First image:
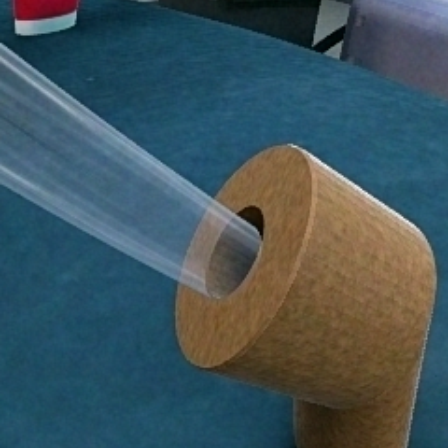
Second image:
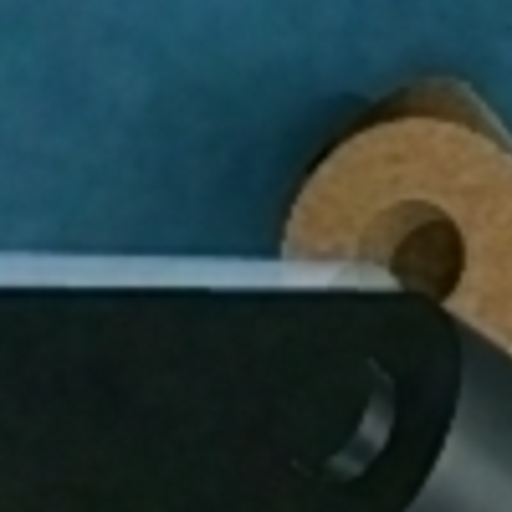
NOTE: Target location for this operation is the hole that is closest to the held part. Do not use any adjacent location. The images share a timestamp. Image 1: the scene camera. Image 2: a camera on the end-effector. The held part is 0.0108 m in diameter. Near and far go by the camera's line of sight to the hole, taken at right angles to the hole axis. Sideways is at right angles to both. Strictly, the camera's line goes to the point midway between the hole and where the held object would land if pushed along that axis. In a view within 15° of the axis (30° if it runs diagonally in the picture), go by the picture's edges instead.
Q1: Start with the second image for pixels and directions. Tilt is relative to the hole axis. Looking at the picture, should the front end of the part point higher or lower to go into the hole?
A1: lower

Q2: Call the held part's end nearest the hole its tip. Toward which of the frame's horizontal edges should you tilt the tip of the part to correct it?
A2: Toward the bottom edge

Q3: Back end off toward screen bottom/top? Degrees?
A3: Toward screen bottom, 10°

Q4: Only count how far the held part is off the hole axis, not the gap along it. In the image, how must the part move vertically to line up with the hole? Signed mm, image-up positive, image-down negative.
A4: +8 mm

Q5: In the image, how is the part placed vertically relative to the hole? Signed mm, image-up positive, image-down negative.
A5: -8 mm

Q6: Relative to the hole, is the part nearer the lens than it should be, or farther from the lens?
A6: Farther

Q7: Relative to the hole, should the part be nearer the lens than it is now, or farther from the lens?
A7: Nearer

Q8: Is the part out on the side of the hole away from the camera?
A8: Yes

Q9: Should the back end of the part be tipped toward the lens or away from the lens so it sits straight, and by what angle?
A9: Away from the lens, 5°
